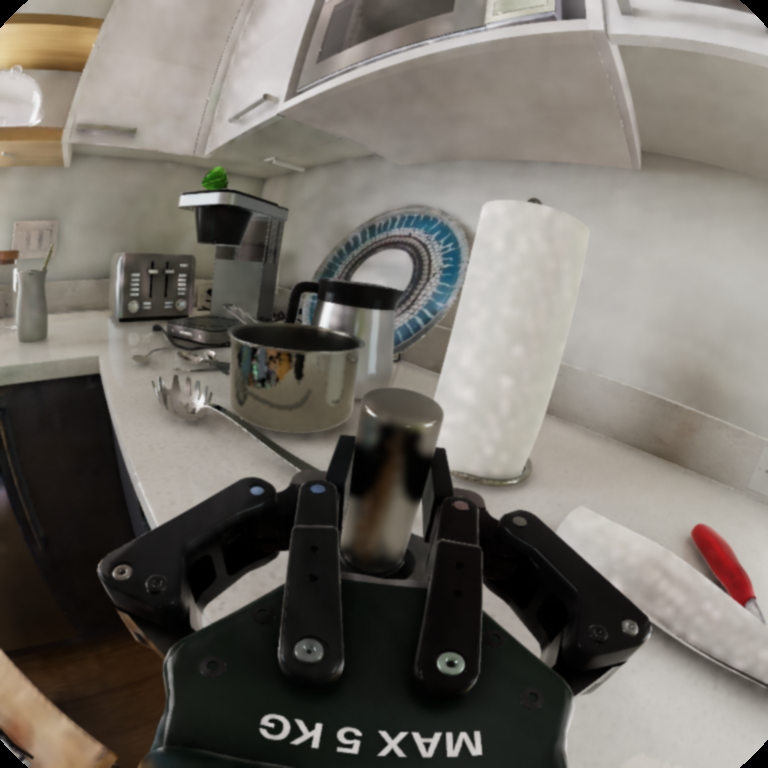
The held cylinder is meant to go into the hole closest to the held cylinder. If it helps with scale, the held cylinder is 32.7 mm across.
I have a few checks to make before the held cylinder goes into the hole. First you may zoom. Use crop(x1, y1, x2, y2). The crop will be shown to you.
crop(160, 280, 490, 610)
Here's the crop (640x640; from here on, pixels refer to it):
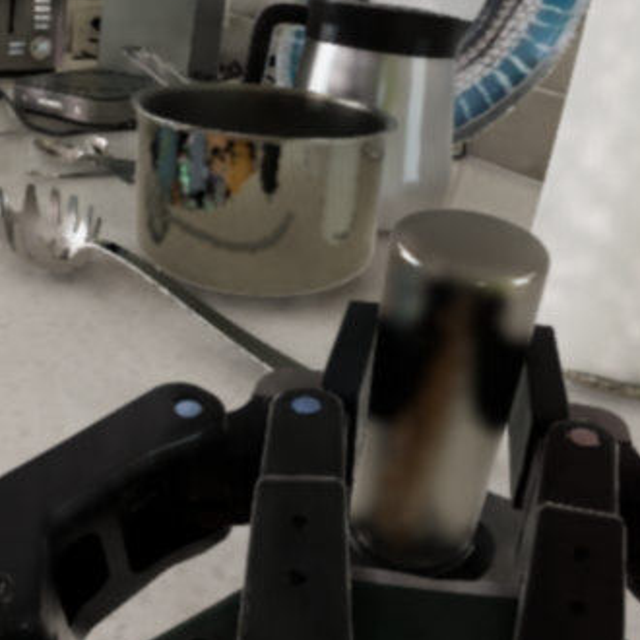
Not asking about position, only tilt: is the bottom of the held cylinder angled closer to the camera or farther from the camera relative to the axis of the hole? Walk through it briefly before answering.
Bottom at (410, 527)
50 mm back along its center line: (444, 372)
If it were straight, that would be at (443, 362)
The difference has a component of 9.3 px closer to the camera
At about 2.31 px/mm, that's 9.3 / 2.31 = 4.0 mm
Its upper end leans asin(4.0 / 50) = 5° that way, so its bottom points farther from the camera
So: Farther
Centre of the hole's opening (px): (431, 541)
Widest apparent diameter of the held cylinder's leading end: 130 px
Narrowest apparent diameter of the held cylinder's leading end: 93 px
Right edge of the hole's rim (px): (495, 553)
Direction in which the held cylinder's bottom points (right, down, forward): [-0.16, 0.92, 0.36]
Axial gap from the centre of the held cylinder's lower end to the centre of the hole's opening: 3.5 mm
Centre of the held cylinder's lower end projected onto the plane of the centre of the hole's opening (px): (408, 537)
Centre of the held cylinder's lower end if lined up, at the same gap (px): (433, 531)
